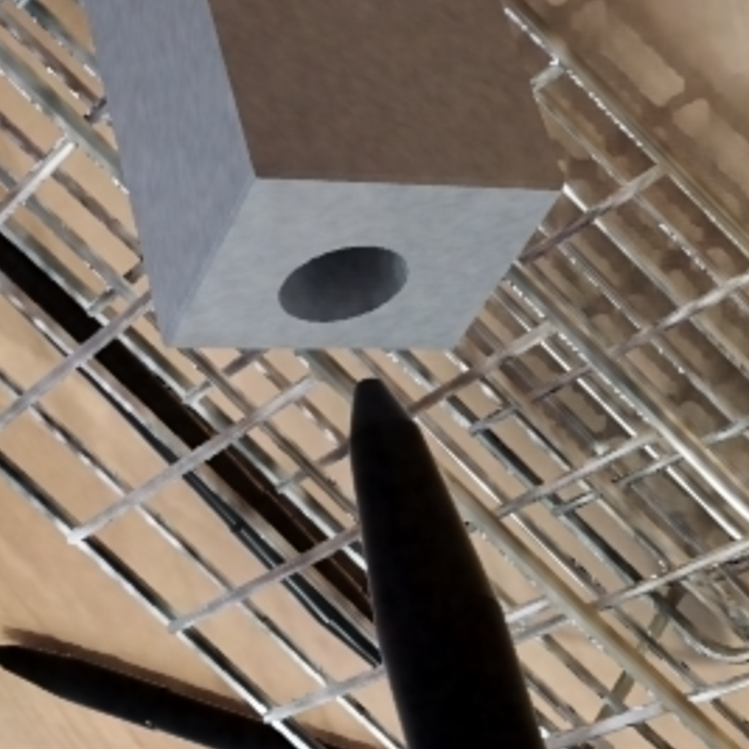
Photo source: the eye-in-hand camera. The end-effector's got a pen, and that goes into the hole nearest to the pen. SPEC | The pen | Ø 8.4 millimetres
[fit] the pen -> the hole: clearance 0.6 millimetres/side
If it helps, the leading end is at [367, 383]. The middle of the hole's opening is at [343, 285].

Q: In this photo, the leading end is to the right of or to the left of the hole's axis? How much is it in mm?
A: 0 mm

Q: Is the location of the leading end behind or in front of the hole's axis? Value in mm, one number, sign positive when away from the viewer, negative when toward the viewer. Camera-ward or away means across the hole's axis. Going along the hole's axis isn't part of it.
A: -2

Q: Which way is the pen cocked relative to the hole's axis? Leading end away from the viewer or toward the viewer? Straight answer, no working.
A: away

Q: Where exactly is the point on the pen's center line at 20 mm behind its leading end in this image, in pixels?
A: [439, 630]

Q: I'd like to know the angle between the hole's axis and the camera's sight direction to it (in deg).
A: 58.0°

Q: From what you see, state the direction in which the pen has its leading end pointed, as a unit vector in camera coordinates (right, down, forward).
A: [-0.26, -0.79, 0.56]

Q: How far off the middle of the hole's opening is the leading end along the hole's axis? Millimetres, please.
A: 10 mm

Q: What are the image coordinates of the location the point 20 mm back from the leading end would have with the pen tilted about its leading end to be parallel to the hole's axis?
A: [440, 642]

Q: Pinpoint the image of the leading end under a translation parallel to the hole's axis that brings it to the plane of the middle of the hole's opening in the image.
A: [335, 269]

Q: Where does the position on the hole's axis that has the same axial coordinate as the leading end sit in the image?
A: [375, 397]
